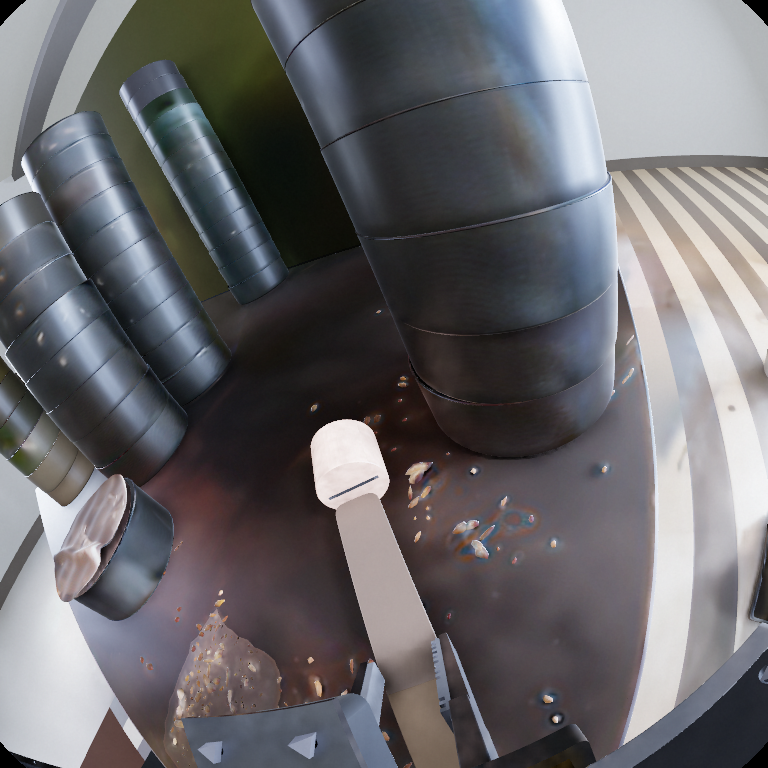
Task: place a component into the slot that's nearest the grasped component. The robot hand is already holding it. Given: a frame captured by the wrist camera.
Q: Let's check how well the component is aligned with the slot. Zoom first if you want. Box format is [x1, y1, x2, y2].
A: [230, 460, 490, 720]
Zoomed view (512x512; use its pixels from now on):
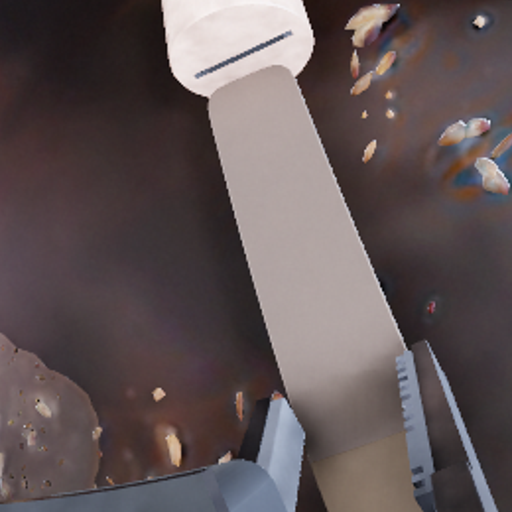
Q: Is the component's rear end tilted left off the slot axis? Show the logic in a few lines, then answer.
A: Leading end at (245, 76)
50 mm back along its center line: (290, 214)
If it were straight, that would be at (280, 217)
The difference has a component of 10.8 px right
At about 3.84 px/mm, that's 10.8 / 3.84 = 2.8 mm
Its rear end leans asin(2.8 / 50) = 3° that way, so its leading end points left
=> no
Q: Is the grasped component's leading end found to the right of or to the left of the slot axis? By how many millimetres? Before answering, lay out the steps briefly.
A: Leading end at (245, 76), slot at (242, 55)
Gap along the axis ≈ 8.9 mm
Pushed straight in, it lands at (240, 55)
Its miss has a component of 2.0 px left
Scale that way ≈ 3.18 px/mm
Offset = 2.0 / 3.18 = 0.6 mm
=> left, 0.6 mm
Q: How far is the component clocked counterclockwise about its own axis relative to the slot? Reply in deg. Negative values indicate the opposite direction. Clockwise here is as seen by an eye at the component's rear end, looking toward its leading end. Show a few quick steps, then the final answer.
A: Across its leading end, its midline runs from (212, 90) to (278, 62)
Matched to the slot, that would run from (214, 92) to (277, 60)
So it's rolled about 6° clockwise
=> -6
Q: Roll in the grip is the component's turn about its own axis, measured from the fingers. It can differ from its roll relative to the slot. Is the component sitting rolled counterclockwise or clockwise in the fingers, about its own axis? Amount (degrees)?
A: clockwise, 1°
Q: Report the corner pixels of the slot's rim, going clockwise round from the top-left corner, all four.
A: (200, 71), (282, 33), (285, 37), (204, 75)
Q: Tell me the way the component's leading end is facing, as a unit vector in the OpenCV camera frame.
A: [-0.29, -0.52, 0.81]
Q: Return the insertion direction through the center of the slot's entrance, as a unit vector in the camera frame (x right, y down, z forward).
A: [-0.23, -0.53, 0.82]
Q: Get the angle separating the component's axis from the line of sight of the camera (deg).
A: 51°
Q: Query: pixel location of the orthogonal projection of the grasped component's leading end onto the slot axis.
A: (247, 76)
